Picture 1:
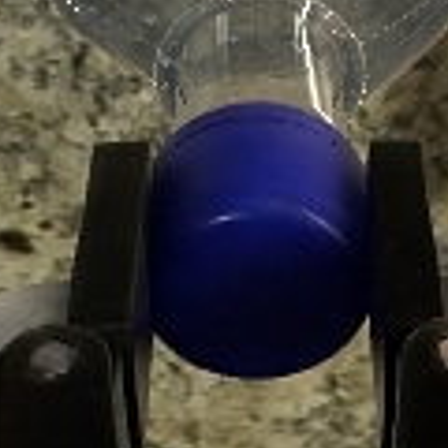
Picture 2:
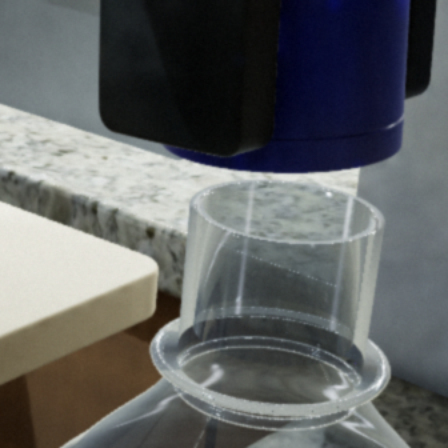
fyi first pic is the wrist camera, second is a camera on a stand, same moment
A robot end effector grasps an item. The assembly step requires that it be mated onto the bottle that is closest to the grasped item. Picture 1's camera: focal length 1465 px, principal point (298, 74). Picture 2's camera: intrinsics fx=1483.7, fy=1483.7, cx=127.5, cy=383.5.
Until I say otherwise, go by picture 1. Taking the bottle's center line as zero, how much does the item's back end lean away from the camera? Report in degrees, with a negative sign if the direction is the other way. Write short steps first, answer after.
If it were straight, the item would be seen about 41° from end-on
It's seen about 36° from end-on
Its back end leans 41 - 36 = 5° towards the camera, so its leading end points away from the camera
Answer: -5

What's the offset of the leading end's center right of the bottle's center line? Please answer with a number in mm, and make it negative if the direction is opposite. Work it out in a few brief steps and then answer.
Leading end at (257, 195), bottle at (260, 164)
Gap along the axis ≈ 8.9 mm
Pushed straight on, it lands at (257, 154)
Its miss has a component of 3.3 px left
Scale that way ≈ 7.06 px/mm
Offset = 3.3 / 7.06 = 0.5 mm
Answer: -0.5

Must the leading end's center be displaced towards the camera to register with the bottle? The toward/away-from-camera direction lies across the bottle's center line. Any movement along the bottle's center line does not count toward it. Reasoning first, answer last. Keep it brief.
Picture 1: leading end at (257, 195), bottle at (260, 164)
Picture 2: leading end at (280, 142), bottle at (286, 211)
Let g be the gap along the axis, d the offset away from picture 1's camera, and s the offset to the right in picture 1
s ≈ -0.5 mm
In picture 1 it looks 4.2 mm out along the axis: 0.64 g + 0.77 d = 4.2
In picture 2 it looks 8.6 mm out along the axis: 0.94 g - 0.18 d + 0.27 s = 8.6
Solving: g = 8.9 mm, d = -2.0 mm
Answer: No

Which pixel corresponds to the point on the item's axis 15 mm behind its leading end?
(256, 264)

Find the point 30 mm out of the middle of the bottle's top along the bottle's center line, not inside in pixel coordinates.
(261, 317)

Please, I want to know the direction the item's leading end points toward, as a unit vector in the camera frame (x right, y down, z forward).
[-0.02, -0.52, 0.85]

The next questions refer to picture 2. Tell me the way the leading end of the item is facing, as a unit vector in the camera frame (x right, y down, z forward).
[0.00, 0.92, 0.40]

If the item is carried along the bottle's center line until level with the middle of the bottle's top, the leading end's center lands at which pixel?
(272, 208)

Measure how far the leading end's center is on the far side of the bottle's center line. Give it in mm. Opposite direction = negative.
+0.7
